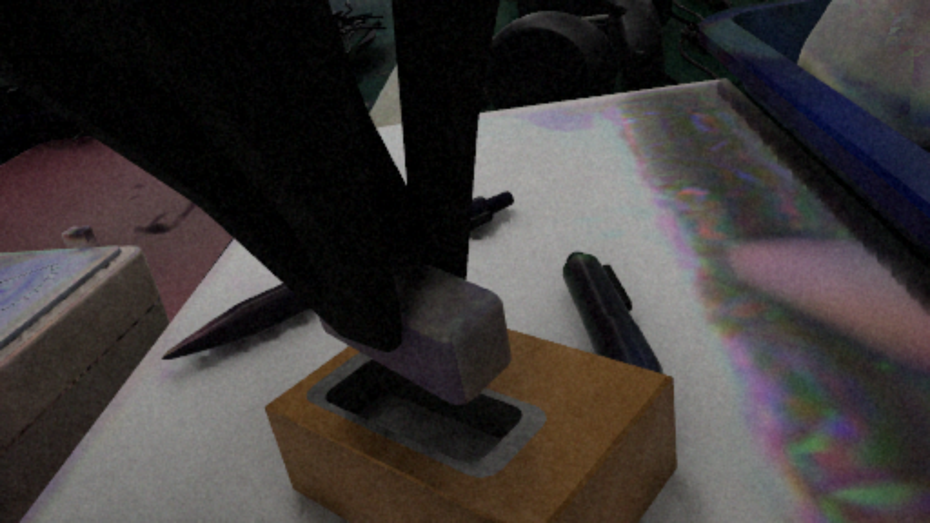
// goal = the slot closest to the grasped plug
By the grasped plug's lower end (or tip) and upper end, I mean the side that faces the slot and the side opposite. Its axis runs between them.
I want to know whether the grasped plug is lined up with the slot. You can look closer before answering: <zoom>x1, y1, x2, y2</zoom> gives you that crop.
<zoom>260, 213, 570, 523</zoom>
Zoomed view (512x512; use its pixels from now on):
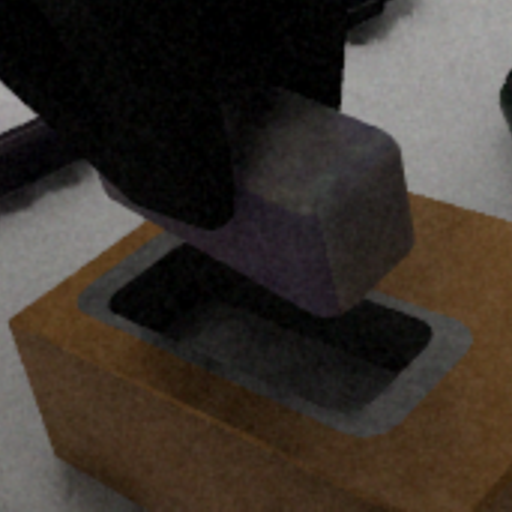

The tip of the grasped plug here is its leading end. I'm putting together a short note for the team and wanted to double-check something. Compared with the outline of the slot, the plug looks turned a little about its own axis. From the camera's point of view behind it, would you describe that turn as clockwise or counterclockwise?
Clockwise

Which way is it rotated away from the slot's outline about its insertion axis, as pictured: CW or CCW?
CW
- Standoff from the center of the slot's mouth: 9 mm
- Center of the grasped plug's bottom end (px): (255, 223)

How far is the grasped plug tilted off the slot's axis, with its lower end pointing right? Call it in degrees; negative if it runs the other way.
+2

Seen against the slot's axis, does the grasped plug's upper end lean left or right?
Left
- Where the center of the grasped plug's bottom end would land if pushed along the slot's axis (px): (270, 291)
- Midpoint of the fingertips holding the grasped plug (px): (241, 160)
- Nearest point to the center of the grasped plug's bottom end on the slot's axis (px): (246, 247)

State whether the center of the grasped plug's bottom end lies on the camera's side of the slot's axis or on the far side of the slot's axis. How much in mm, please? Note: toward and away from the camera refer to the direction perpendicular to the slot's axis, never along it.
4 mm to the far side

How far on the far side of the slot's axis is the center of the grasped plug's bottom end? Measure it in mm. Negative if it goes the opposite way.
+4
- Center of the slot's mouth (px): (262, 316)
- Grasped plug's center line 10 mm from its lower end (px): (237, 156)
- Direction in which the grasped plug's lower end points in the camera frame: [0.16, 0.79, 0.59]

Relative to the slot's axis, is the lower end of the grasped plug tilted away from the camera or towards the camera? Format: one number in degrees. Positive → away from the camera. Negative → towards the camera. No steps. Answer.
+9

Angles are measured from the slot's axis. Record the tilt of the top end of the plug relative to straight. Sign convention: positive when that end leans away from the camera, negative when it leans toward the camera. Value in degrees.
-9°
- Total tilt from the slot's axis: 9°
